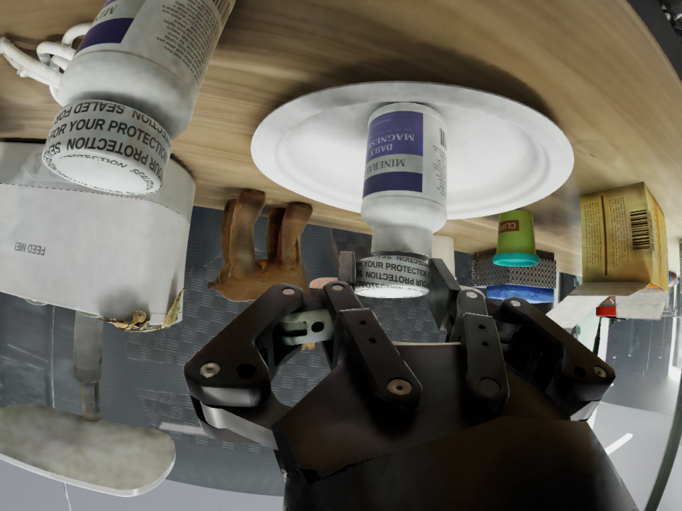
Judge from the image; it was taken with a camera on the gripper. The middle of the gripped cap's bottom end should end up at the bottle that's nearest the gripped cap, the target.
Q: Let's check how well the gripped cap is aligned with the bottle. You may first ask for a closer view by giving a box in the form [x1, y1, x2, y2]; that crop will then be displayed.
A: [320, 180, 450, 310]
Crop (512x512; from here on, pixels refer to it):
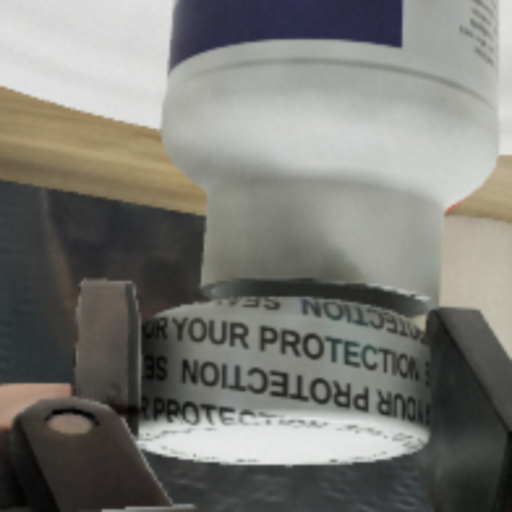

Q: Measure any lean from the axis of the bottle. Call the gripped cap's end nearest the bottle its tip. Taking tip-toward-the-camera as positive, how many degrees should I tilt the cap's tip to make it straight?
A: 6 degrees

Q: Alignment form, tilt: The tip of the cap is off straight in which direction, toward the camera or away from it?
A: The tip is off straight by 6° away from the camera.

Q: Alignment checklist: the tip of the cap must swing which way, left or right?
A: right

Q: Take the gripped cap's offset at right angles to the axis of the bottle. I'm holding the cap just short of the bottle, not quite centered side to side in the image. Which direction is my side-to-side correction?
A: Rightward.

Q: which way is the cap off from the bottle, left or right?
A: left

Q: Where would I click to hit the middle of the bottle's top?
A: (319, 301)

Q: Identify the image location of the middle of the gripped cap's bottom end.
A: (279, 331)

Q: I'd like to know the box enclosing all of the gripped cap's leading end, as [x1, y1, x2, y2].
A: [133, 293, 425, 362]

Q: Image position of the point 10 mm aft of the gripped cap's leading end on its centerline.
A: (278, 406)

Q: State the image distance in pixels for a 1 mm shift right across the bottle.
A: 7.5

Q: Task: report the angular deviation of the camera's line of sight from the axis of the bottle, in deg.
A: 81°

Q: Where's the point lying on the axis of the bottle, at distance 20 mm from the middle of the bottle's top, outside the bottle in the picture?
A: (307, 452)

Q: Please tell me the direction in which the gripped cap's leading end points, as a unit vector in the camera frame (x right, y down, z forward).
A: [0.04, -0.97, 0.25]

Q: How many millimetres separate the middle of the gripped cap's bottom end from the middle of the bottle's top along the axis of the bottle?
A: 4 mm

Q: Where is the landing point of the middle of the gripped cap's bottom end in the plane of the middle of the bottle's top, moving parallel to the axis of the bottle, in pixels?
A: (282, 298)

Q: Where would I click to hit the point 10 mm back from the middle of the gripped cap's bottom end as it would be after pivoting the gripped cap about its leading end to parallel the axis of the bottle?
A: (273, 407)
